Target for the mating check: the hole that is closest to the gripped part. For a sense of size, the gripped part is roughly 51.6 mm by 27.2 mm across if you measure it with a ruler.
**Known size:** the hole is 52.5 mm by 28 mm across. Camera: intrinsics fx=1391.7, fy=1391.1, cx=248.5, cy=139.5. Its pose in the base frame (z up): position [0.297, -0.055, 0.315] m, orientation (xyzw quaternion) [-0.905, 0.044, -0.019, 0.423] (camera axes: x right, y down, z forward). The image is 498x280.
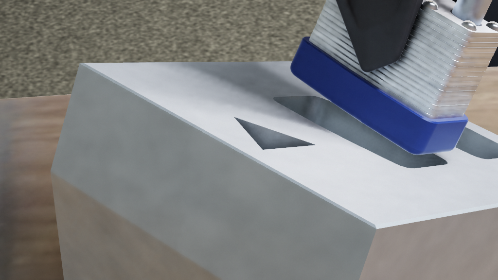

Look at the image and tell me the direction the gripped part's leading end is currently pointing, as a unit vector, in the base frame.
[-0.41, -0.25, -0.88]
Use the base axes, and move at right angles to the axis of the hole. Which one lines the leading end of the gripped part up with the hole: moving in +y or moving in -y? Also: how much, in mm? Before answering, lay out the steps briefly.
Move right ≈ -1.0 mm, along [0.92, -0.35, -0.20]
Move away from the camera ≈ -1.4 mm, along [0.24, 0.87, -0.42]
y: -1.0 × -0.35 + -1.4 × 0.87 = -0.9 mm
Answer: -y, 0.9 mm
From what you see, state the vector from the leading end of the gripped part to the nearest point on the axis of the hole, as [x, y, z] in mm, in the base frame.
[-1.2, -0.9, 0.8]
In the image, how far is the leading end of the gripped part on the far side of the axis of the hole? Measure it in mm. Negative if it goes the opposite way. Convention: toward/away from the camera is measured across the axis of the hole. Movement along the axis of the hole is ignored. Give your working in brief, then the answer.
Leading end at (369, 111), hole at (359, 130)
Gap along the axis ≈ 5.9 mm
Pushed straight in, it lands at (362, 130)
Its miss has a component of 1.2 px away from the camera
Scale that way ≈ 0.85 px/mm
Offset = 1.2 / 0.85 = 1.4 mm
Answer: +1.4
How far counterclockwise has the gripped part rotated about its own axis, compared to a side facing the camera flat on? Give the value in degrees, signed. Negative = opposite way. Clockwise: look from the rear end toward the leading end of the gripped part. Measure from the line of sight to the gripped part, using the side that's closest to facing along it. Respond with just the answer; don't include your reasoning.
-28
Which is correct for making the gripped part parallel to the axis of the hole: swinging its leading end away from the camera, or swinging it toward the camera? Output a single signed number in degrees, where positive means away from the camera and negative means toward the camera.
-3
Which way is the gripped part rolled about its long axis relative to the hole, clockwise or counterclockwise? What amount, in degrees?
counterclockwise, 1°
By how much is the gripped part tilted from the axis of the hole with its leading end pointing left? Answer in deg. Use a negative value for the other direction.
+6
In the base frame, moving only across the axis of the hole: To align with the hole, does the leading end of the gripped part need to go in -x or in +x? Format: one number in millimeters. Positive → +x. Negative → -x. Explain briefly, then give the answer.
Move right ≈ -1.0 mm, along [0.92, -0.35, -0.20]
Move away from the camera ≈ -1.4 mm, along [0.24, 0.87, -0.42]
x: -1.0 × 0.92 + -1.4 × 0.24 = -1.3 mm
Answer: -1.3
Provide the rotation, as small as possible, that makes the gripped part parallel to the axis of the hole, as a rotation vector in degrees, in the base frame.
[-4, -4, 3]
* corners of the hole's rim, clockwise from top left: (265, 97), (319, 95), (455, 163), (404, 169)
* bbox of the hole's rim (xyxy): [265, 95, 455, 169]
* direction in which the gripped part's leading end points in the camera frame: [-0.38, 0.86, 0.34]
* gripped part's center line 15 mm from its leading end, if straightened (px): (384, 64)
